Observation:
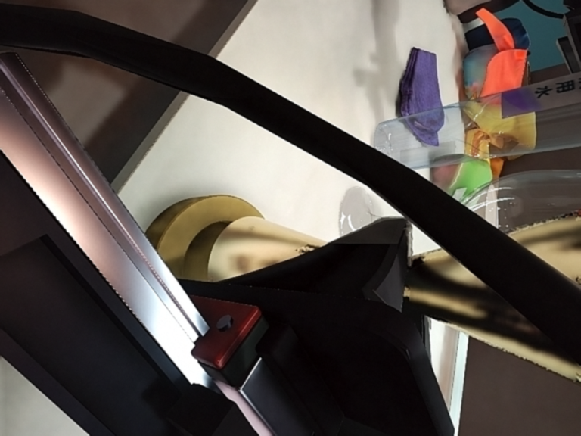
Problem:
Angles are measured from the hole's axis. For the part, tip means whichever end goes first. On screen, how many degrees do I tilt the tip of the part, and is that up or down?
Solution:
3°, up
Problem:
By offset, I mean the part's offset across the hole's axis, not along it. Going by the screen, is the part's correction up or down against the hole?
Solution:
The correction is down on the screen.
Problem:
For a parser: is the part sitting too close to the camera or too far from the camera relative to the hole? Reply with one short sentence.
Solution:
It is too close to the camera.
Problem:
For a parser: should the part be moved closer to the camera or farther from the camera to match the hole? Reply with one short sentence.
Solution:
It should be moved farther from the camera.
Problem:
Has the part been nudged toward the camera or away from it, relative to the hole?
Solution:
Toward it
